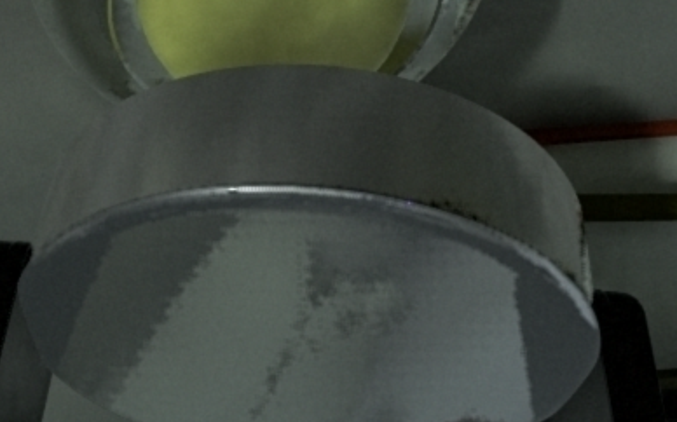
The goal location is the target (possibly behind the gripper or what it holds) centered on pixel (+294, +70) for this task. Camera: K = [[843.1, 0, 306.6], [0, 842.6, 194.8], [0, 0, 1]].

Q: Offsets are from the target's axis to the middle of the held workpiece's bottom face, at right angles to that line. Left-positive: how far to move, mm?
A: -3.0 mm
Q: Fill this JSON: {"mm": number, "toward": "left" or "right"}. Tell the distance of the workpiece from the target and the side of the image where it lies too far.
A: {"mm": 3.0, "toward": "left"}
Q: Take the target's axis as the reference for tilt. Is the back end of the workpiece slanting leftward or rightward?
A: It slants leftward.
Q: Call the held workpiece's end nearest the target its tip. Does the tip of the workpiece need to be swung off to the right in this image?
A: No.
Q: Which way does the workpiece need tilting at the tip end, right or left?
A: Left
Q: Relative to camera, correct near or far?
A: Near
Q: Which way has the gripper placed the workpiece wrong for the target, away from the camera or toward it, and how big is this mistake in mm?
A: Away from the camera, 1.6 mm.
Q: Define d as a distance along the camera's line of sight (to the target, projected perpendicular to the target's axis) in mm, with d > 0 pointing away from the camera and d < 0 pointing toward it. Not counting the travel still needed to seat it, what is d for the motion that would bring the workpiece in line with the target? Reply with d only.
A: -1.6
